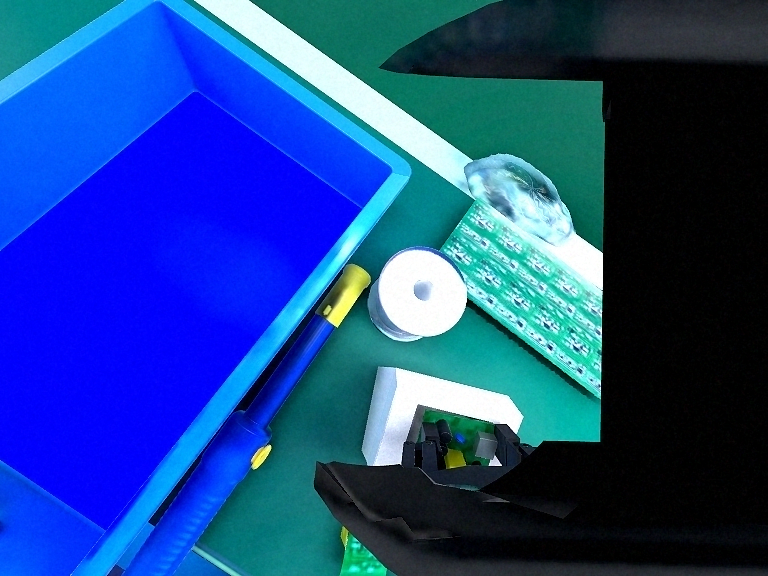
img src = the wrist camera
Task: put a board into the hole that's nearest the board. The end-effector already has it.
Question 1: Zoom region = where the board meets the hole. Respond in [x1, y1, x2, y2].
[350, 340, 550, 540]
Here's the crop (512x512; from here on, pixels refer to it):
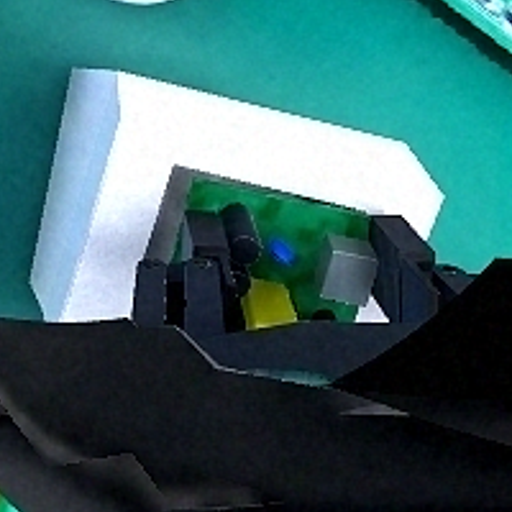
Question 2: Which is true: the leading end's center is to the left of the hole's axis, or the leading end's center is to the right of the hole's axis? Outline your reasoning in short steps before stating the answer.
Leading end at (270, 262), hole at (248, 253)
Gap along the axis ≈ 2.5 mm
Pushed straight in, it lands at (268, 255)
Its miss has a component of 18.7 px to the right
Scale that way ≈ 4.04 px/mm
Offset = 18.7 / 4.04 = 4.6 mm
Answer: Right
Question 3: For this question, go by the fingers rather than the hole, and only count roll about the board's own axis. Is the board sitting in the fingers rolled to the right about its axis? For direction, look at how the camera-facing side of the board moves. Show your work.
Across its leading end, its midline runs from (175, 242) to (365, 281)
Square in the fingers, that would run from (172, 259) to (368, 264)
So it's rolled about 11° to the right
Answer: Yes
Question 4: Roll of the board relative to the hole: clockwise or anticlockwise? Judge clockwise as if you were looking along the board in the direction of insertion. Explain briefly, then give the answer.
Across its leading end, its midline runs from (175, 242) to (365, 281)
Matched to the hole, that would run from (176, 238) to (363, 285)
So it's rolled about 3° anticlockwise
Answer: Anticlockwise
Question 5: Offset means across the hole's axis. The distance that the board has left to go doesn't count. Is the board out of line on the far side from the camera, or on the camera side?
On the far side from the camera, 1.9 mm.
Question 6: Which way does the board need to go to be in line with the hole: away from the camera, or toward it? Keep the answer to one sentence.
It needs to go toward the camera.
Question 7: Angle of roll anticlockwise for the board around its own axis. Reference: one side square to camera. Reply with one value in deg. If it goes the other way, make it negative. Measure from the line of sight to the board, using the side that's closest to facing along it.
-31
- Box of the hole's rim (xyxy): [131, 164, 367, 339]
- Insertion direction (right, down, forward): [0.00, -0.20, 0.98]
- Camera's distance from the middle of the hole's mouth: 22.3 cm
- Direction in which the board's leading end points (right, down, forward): [0.01, -0.18, 0.98]
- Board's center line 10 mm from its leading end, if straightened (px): (280, 291)
